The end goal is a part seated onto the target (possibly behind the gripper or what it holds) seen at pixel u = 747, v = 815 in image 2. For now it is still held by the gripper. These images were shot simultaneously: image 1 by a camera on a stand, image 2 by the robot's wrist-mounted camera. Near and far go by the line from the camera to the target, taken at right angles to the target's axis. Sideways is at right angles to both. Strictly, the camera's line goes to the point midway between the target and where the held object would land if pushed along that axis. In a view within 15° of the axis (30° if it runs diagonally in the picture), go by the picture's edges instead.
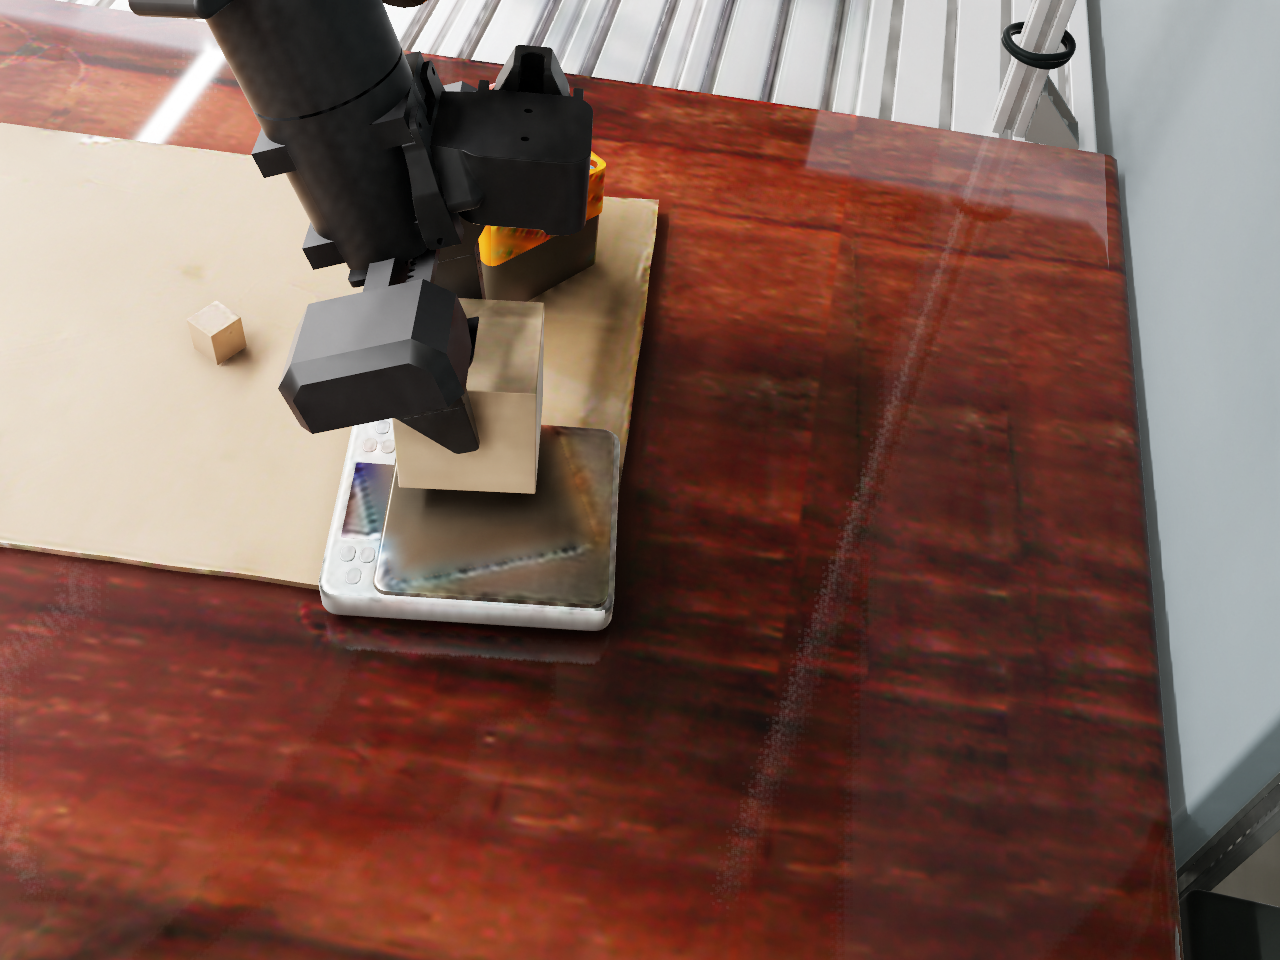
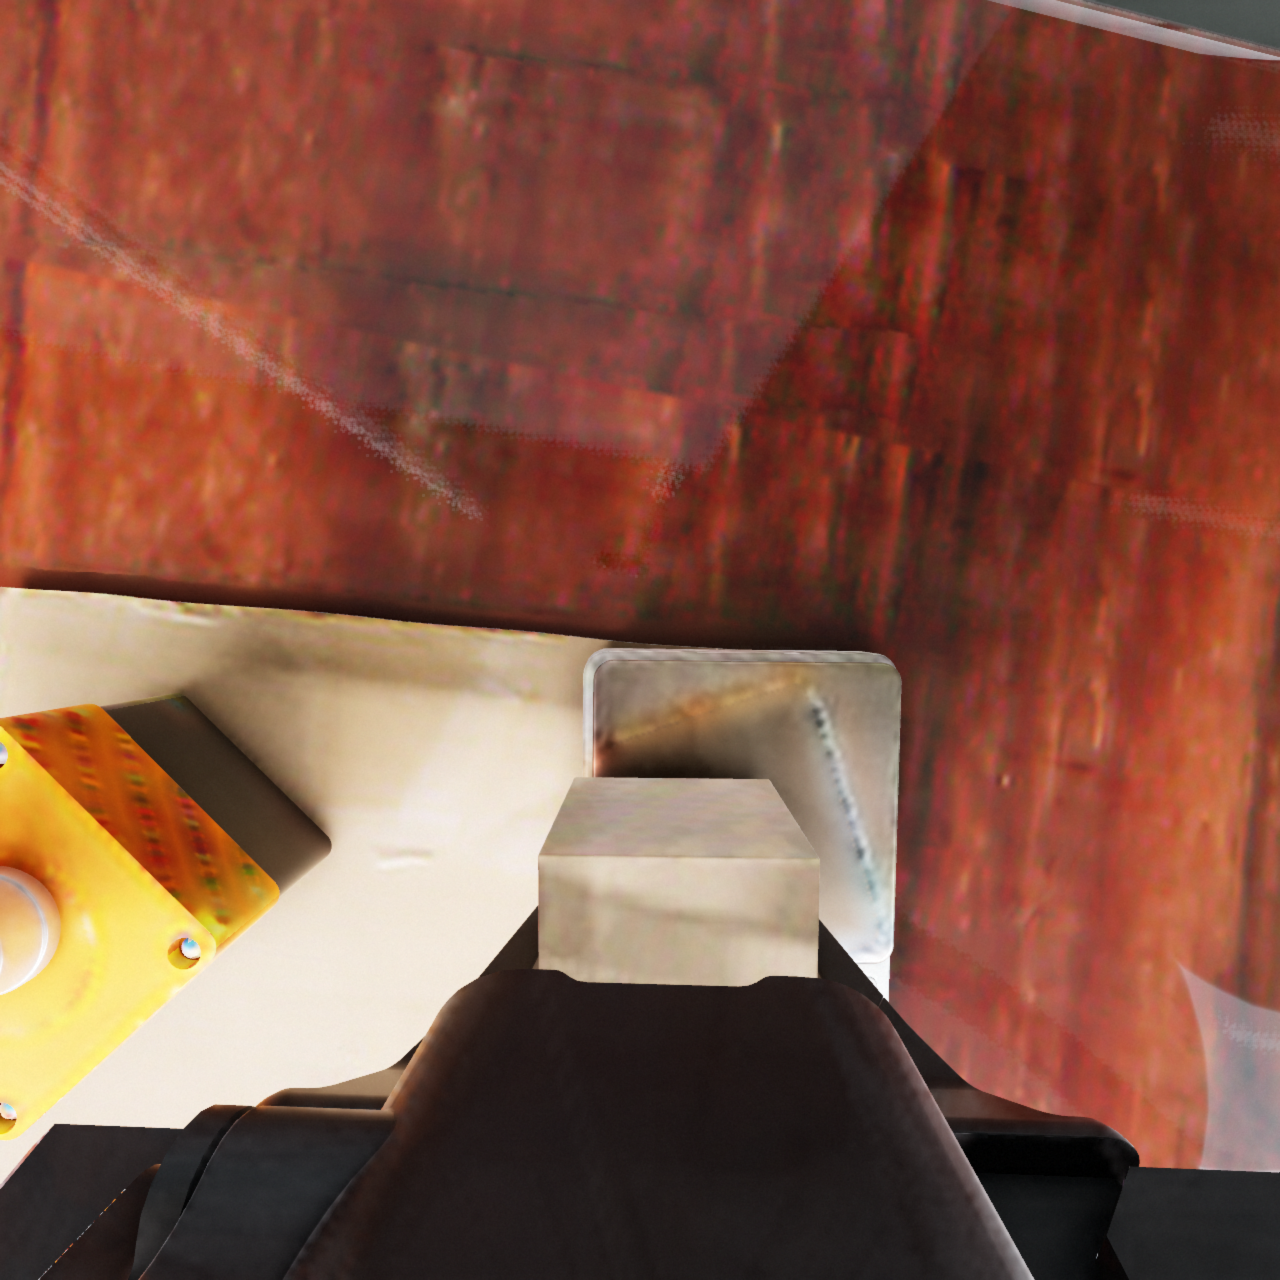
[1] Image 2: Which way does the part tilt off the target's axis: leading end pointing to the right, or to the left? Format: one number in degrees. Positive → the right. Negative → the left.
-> 4
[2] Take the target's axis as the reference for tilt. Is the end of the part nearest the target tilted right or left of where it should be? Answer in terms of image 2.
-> right
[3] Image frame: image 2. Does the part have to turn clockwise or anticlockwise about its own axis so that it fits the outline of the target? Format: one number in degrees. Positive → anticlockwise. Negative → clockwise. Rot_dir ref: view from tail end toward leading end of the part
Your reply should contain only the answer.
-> -1
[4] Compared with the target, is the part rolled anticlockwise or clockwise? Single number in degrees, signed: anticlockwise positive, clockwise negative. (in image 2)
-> 1
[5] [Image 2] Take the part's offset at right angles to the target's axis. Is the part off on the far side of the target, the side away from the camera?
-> Yes
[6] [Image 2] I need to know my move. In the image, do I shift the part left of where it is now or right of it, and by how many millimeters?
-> Right of it, 29.2 mm
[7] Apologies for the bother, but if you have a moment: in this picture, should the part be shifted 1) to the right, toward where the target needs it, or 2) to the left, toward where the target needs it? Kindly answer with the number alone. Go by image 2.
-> 1
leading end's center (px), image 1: (473, 443)
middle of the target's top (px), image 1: (500, 504)
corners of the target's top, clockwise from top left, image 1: (402, 412), (615, 428), (608, 605), (369, 589)
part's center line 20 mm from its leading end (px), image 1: (472, 411)
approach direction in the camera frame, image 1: [-0.09, 0.63, 0.77]
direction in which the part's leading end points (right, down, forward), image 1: [-0.07, 0.69, 0.72]
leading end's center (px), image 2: (670, 873)
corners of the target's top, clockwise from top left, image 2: (592, 659), (904, 662), (895, 966), (589, 970)
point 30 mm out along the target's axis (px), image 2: (770, 849)
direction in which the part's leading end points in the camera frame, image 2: [0.03, -0.06, 1.00]
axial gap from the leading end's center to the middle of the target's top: 10.5 mm
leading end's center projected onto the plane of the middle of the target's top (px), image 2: (667, 860)
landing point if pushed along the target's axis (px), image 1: (473, 458)
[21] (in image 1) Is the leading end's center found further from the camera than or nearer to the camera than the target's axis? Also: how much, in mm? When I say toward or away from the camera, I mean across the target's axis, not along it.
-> 26.9 mm further
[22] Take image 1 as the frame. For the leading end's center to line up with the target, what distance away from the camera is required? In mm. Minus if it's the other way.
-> -26.9
